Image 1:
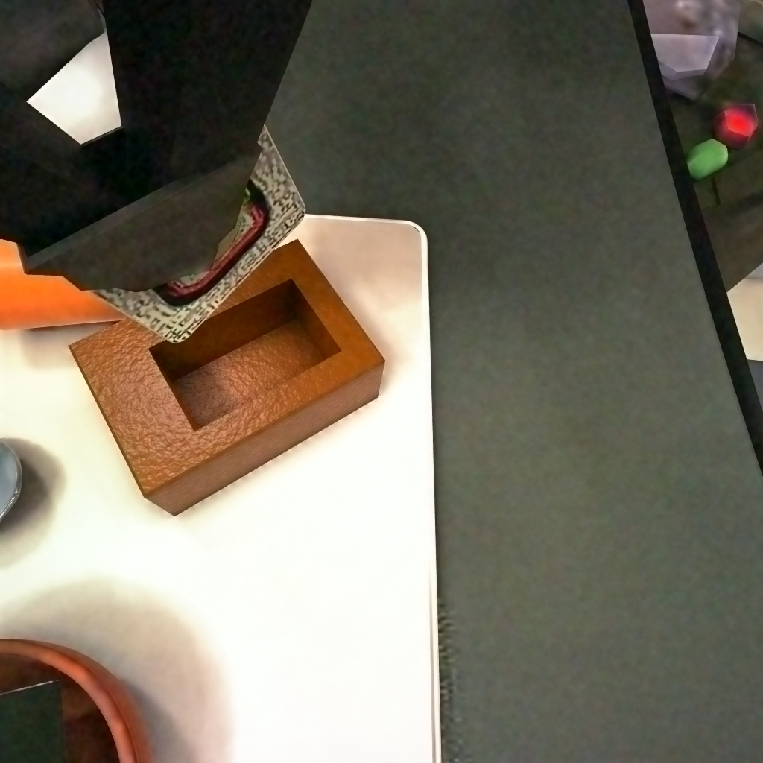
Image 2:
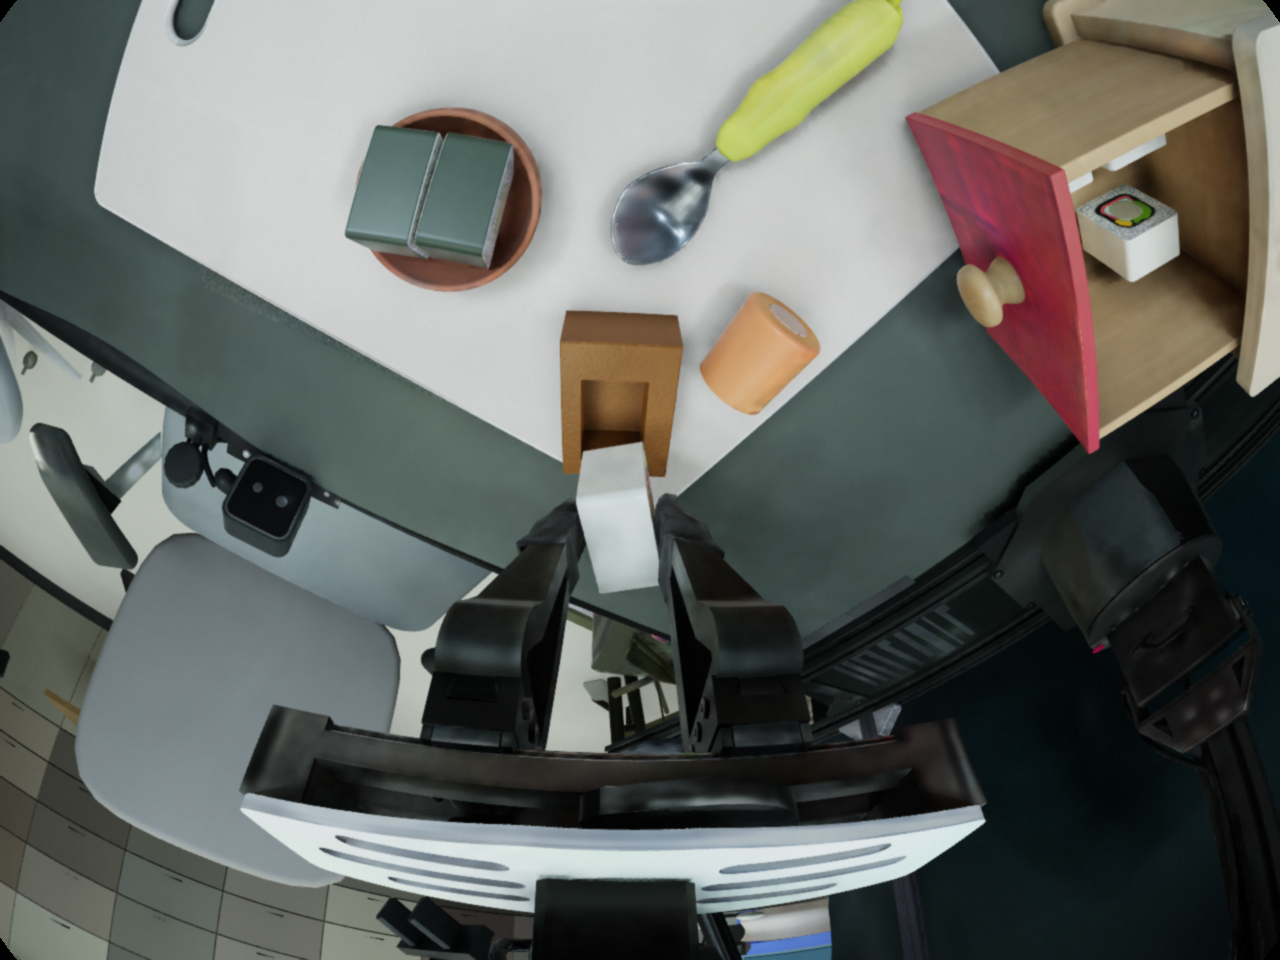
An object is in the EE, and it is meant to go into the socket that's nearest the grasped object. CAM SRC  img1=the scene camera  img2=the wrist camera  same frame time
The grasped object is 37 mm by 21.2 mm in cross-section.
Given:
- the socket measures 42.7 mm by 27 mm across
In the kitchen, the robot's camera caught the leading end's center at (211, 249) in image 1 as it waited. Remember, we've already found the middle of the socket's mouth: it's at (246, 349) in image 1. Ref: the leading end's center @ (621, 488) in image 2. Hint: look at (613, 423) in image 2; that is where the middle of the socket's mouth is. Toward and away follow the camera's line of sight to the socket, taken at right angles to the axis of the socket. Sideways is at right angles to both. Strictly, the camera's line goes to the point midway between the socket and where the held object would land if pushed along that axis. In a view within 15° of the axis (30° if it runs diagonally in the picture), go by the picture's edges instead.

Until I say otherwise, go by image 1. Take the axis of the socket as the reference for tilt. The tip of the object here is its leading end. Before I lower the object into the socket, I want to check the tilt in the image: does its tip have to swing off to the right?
No
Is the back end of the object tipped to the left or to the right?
left
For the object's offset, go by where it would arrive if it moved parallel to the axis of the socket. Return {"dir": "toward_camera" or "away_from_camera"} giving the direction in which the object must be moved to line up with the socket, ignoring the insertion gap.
{"dir": "toward_camera"}
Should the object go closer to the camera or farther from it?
Closer
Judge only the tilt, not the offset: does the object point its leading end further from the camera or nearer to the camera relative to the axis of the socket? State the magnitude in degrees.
Further, 4.0°
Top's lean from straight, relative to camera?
4.0° toward the camera.
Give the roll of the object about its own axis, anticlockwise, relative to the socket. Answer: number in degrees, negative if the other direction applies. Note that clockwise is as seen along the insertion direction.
13.0
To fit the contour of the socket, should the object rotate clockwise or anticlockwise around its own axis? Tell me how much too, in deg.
Clockwise, 13.0°
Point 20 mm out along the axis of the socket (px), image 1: (233, 310)
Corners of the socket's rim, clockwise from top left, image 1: (147, 348), (291, 278), (341, 351), (194, 431)
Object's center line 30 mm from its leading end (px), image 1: (122, 153)
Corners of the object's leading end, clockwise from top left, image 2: (583, 449), (642, 439), (657, 525), (603, 533)
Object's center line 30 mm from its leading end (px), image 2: (622, 534)
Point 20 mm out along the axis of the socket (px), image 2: (612, 455)
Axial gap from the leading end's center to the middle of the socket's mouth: 38 mm
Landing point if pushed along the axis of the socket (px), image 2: (622, 425)
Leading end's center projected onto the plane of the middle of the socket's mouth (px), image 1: (241, 337)
